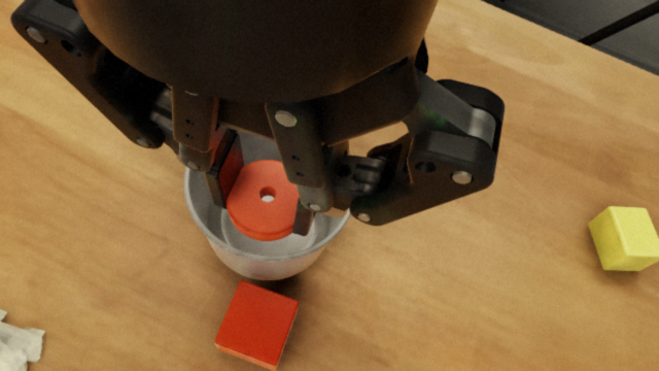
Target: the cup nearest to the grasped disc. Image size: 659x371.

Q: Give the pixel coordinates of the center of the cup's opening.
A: (272, 178)
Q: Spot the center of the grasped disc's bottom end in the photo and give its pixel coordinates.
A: (268, 203)
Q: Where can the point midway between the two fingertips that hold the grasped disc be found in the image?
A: (268, 202)
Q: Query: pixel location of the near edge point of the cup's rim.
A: (267, 255)
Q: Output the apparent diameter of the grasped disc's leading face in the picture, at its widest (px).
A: 80
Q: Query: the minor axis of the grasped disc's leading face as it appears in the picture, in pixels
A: 73
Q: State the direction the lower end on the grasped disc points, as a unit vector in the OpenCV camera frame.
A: [-0.11, 0.42, 0.90]
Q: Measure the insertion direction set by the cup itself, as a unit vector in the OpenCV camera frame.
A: [-0.15, 0.47, 0.87]
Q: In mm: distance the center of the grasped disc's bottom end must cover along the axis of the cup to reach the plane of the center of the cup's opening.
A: 6 mm
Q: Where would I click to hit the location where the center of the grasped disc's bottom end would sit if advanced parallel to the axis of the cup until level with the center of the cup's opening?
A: (267, 209)
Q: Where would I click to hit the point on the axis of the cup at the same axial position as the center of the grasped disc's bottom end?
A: (273, 172)
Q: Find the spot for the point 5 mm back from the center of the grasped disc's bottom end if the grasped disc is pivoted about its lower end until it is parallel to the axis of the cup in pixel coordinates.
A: (268, 199)
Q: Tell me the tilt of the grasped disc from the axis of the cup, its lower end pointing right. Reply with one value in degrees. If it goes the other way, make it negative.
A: 2
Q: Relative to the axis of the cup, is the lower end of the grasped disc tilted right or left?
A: right
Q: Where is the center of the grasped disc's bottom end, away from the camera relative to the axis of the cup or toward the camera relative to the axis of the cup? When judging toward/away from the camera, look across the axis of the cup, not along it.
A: toward
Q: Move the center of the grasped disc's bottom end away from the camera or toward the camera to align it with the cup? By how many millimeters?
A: 17 mm away
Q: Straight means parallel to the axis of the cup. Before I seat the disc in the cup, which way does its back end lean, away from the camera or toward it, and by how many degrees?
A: Toward the camera, by 3 degrees.
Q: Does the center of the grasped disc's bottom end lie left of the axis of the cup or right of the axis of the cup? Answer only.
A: left
